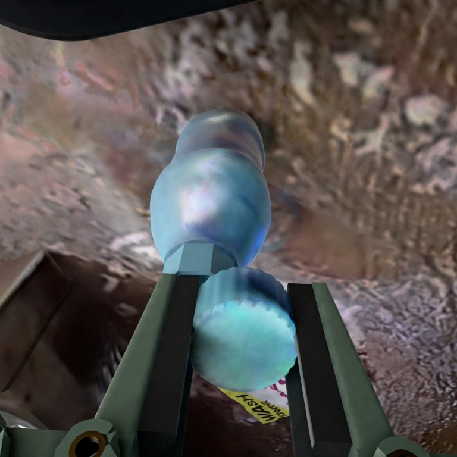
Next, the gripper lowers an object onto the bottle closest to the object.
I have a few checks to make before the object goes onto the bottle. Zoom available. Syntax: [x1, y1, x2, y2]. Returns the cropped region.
[150, 187, 420, 457]
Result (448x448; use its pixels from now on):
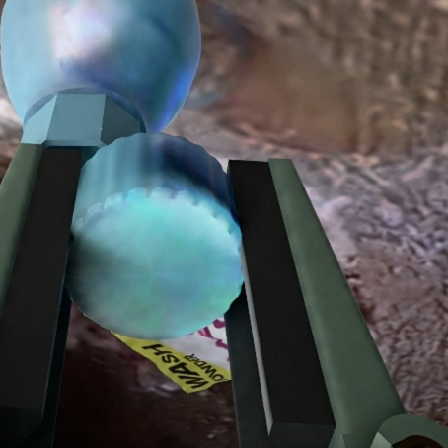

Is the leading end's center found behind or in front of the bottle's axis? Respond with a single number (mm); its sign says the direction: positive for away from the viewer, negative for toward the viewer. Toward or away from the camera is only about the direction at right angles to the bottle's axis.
-2

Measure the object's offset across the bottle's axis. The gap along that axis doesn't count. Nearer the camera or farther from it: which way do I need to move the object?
Farther from it.

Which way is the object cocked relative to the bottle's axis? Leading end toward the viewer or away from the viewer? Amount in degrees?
away, 10 degrees

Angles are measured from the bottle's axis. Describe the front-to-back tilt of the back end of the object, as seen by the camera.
Leaning toward the camera
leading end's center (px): (152, 204)
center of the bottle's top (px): (76, 189)
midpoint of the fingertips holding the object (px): (151, 200)
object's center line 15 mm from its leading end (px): (153, 254)
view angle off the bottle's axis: 42 degrees
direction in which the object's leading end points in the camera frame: [0.02, -0.36, 0.93]
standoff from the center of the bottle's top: 4 mm
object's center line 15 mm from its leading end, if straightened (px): (152, 265)
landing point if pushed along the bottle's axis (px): (152, 188)
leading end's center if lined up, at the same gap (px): (74, 204)
